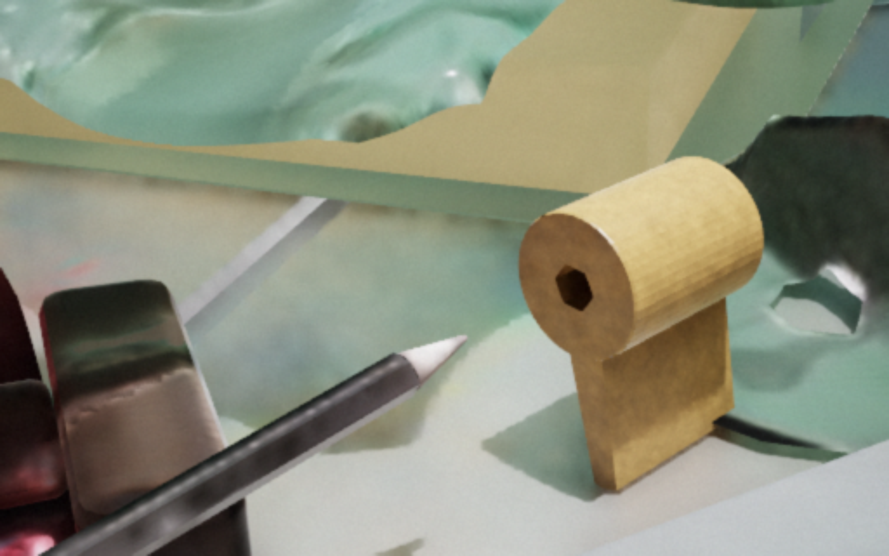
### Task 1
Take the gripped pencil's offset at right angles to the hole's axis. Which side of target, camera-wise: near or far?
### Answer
Near.

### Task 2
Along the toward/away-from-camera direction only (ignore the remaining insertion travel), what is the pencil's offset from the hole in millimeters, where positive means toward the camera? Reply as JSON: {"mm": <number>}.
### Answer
{"mm": 1.5}

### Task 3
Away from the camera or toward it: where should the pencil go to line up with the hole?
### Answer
Away from it

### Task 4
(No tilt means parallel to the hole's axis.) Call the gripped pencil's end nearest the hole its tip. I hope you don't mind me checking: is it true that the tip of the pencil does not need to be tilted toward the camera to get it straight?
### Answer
Yes

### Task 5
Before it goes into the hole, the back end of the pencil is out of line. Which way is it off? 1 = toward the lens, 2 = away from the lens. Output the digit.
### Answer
2

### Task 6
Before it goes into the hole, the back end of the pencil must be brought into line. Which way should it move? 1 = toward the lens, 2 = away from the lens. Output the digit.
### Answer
1

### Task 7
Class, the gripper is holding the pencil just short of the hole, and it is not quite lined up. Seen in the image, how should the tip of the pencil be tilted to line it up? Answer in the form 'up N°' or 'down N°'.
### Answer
down 4°

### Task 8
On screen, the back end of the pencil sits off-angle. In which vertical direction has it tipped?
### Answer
Down

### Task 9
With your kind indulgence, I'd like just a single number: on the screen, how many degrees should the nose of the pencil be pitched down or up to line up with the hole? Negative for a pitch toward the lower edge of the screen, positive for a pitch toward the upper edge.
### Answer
-4°
